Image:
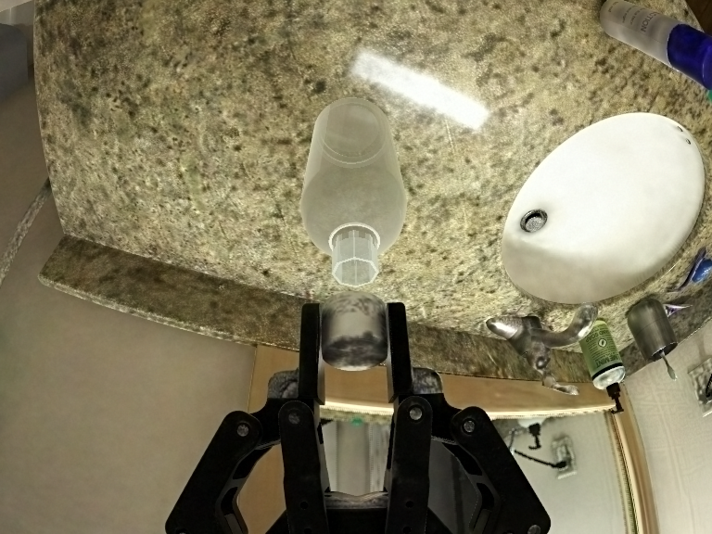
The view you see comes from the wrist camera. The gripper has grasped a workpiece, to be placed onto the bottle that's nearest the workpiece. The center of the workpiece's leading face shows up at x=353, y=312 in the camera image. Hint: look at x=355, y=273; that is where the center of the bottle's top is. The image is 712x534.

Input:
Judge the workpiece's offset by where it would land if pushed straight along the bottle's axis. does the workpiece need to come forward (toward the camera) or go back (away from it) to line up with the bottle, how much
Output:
back, 4 mm

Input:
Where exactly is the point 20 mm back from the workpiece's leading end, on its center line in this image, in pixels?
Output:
x=354, y=351

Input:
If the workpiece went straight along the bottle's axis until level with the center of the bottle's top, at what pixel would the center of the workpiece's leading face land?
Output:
x=353, y=268

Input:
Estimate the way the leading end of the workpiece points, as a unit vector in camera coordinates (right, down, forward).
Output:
[-0.02, -0.70, 0.72]

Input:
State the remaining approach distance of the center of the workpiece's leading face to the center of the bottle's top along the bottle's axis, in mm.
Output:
26 mm

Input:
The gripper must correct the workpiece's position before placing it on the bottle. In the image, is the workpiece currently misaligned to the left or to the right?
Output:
To the left

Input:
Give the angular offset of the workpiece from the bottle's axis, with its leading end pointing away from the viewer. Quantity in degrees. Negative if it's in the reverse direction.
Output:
4

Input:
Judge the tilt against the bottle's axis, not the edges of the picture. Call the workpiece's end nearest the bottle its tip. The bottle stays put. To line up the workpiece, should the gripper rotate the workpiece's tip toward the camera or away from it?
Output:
Rotate the tip 4° toward the camera.
